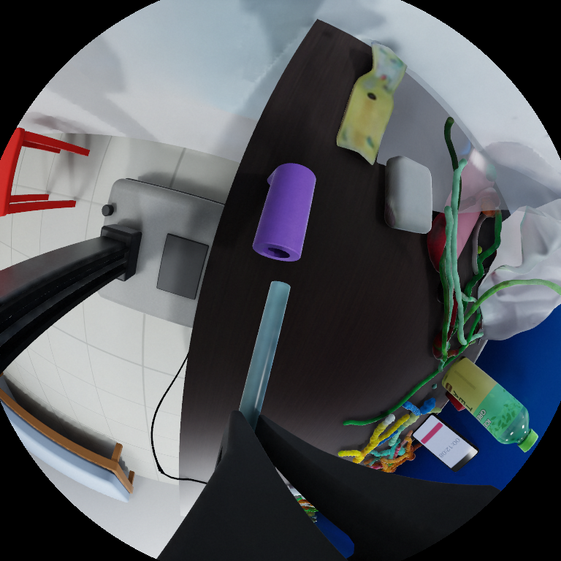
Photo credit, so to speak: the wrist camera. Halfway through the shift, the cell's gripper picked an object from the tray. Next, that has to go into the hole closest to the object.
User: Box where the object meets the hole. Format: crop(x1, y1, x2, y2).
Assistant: crop(220, 220, 350, 350)
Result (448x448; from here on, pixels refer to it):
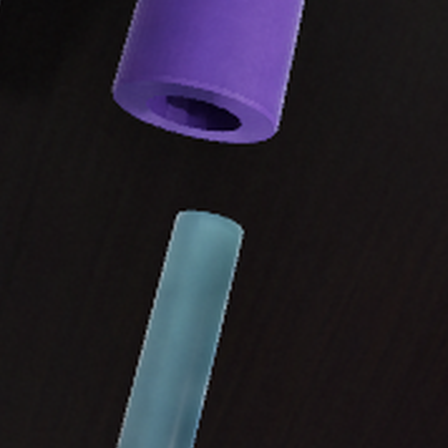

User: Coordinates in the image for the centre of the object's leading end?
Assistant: [209, 224]

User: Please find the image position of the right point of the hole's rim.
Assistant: [242, 125]

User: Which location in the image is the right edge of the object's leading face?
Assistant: [243, 232]

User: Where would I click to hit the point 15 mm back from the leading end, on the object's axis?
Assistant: [178, 353]

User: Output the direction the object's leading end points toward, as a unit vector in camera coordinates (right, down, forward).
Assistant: [0.23, -0.92, 0.33]

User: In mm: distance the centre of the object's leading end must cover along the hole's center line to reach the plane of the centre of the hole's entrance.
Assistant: 12.7 mm

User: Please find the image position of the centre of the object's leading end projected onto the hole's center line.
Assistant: [169, 217]

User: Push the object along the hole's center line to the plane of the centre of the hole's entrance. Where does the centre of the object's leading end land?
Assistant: [233, 118]

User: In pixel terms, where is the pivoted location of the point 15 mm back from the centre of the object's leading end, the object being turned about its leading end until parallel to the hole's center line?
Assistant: [180, 355]

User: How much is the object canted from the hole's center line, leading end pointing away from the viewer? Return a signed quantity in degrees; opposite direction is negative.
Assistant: 9

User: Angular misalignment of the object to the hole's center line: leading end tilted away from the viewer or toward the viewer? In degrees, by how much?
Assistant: Away, 9 degrees

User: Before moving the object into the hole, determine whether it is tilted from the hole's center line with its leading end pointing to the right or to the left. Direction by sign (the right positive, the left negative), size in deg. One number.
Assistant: 1

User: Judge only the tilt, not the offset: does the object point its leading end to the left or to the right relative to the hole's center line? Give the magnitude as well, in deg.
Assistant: Right, 1 degree

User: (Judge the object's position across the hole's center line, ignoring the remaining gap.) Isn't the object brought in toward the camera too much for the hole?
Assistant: Yes

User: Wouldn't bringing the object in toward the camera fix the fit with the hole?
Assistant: No
